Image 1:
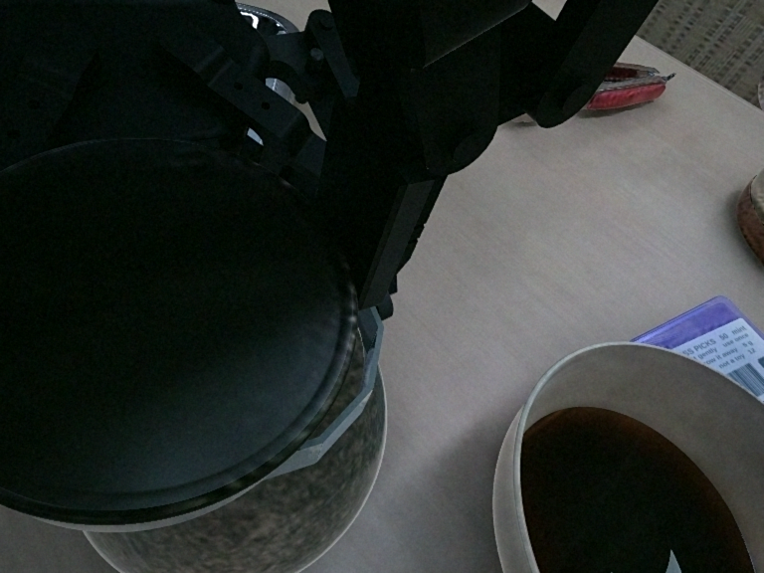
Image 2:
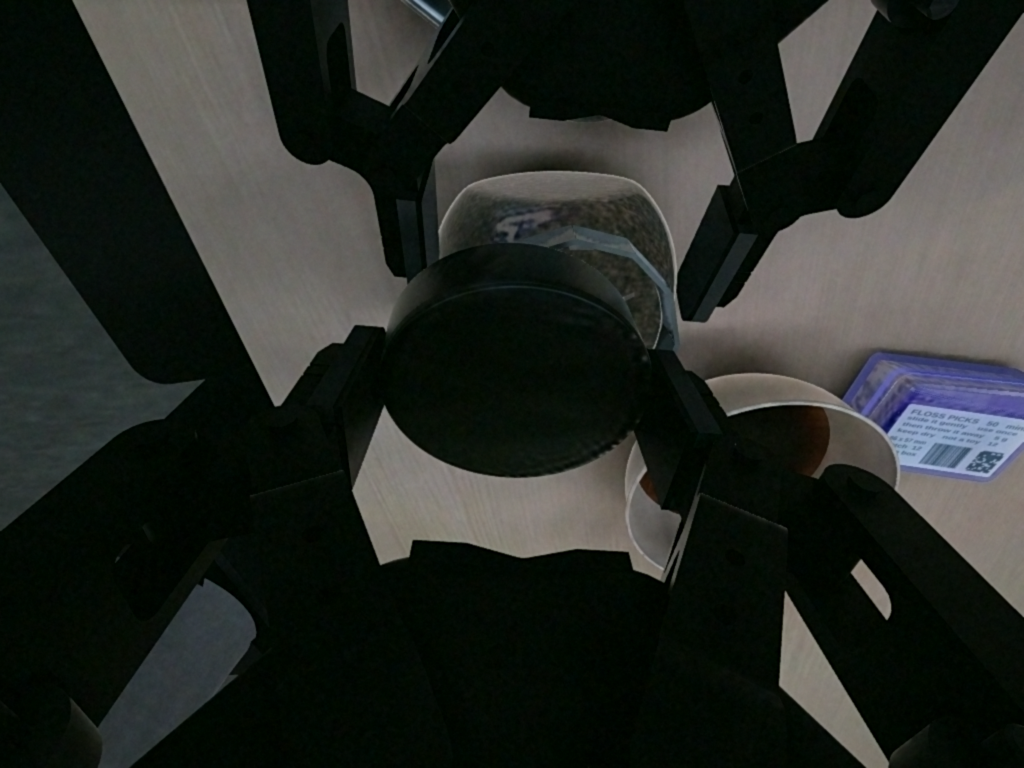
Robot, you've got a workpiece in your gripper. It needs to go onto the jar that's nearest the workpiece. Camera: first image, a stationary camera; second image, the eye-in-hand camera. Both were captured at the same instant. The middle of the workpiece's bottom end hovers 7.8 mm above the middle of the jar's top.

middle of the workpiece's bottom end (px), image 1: (160,333)
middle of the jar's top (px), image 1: (249,323)
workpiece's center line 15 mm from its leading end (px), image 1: (153,299)
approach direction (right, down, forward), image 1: [-0.22, 0.58, 0.78]
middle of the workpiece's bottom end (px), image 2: (511,356)
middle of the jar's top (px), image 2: (572,346)
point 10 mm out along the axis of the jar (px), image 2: (575,363)
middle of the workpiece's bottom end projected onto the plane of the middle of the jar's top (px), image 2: (511,342)
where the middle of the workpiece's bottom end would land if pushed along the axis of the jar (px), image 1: (166,352)
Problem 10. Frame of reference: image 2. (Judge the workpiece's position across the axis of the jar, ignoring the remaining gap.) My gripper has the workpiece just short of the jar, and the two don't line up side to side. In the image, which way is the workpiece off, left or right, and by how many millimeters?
Left, 17 mm
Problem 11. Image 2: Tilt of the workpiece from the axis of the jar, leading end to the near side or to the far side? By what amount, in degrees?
near side, 9.8°
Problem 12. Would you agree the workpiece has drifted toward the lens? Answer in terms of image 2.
Yes
